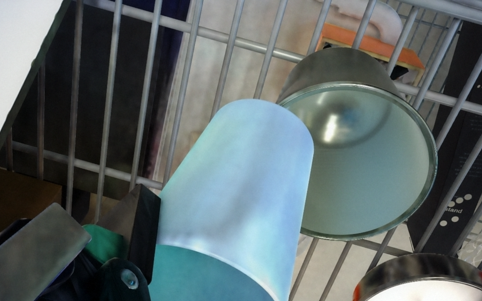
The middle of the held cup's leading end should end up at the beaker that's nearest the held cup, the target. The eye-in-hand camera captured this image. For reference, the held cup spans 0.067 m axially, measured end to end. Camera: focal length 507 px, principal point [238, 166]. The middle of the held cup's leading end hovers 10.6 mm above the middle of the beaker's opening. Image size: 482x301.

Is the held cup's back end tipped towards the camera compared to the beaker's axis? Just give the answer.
no

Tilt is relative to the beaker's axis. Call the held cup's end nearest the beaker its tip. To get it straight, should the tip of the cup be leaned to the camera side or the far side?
Lean it 16° to the far side.

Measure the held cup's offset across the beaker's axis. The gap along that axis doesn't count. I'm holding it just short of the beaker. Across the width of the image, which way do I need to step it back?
To the right.

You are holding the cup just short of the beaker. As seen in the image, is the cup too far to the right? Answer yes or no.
No

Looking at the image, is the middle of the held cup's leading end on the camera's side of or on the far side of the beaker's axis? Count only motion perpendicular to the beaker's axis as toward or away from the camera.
camera's side

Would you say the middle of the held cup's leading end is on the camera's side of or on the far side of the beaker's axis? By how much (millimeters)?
camera's side, 17.9 mm

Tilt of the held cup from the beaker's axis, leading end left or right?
right

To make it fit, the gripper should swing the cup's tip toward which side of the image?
Left

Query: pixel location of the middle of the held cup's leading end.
[262, 138]

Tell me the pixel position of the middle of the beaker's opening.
[339, 169]

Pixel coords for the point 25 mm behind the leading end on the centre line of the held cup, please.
[242, 188]

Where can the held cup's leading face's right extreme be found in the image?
[315, 148]

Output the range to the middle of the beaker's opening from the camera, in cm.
20.8 cm

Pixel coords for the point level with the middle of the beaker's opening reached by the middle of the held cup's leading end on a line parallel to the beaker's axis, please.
[265, 125]
